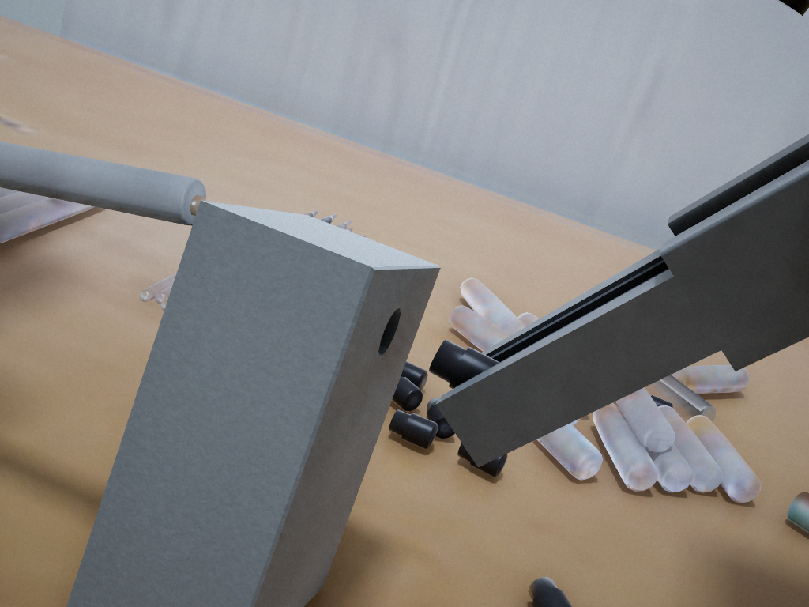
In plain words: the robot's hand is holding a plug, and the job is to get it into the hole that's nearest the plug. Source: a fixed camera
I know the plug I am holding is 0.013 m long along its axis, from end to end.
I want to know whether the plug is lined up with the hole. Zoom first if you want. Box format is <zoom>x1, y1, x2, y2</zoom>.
<zoom>320, 260, 480, 420</zoom>
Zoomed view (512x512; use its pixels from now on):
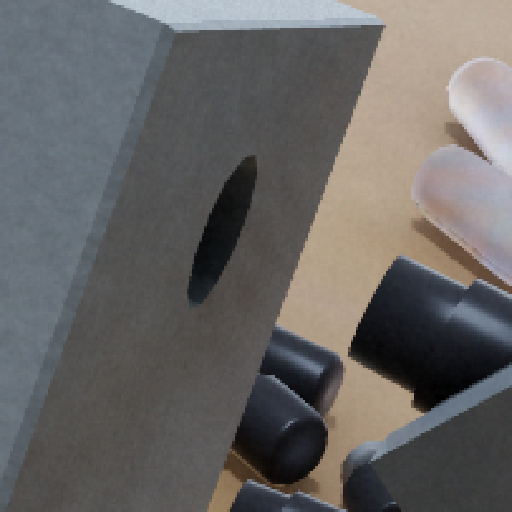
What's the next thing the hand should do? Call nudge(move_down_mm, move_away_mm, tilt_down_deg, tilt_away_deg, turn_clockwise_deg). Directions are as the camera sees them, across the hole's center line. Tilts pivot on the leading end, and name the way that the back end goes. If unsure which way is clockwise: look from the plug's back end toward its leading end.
nudge(-0.7, 0.3, -5, -3, 0)
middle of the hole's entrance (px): (222, 231)
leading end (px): (374, 305)
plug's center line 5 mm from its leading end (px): (452, 346)
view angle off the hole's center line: 78 degrees
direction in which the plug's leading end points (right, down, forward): [-0.88, -0.45, 0.16]
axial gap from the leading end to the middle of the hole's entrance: 9.8 mm
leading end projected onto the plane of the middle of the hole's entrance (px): (217, 241)
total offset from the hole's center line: 0.7 mm
